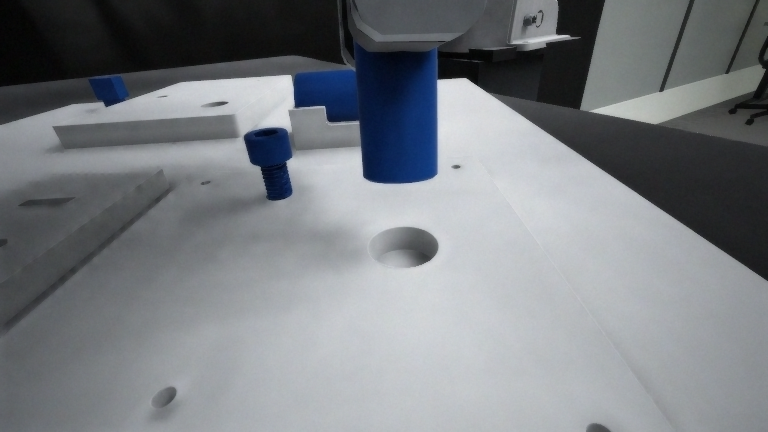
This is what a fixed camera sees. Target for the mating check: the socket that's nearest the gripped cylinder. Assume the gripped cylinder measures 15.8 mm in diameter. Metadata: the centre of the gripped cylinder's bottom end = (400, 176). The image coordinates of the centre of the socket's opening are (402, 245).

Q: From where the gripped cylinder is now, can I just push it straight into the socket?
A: Not yet. Tilt the gripped cylinder's rear end 13° to the near side, pivoting on its lower end. Then guide it straight in.
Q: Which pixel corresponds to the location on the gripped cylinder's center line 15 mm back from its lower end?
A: (397, 102)
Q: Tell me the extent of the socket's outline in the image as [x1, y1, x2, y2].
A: [368, 226, 437, 267]
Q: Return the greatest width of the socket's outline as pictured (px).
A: 70
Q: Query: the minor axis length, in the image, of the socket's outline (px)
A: 41
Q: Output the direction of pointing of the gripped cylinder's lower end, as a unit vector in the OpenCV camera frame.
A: [0.05, 0.95, 0.30]
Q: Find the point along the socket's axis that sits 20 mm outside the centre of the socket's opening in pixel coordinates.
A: (399, 167)
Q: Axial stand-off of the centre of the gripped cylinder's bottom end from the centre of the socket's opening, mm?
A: 18 mm
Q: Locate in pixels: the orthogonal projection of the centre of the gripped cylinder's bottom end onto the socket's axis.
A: (400, 176)
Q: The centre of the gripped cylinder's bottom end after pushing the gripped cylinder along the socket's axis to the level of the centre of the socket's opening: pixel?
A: (402, 245)
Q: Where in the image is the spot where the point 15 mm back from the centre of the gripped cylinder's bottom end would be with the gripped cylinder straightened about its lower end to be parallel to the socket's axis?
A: (397, 104)
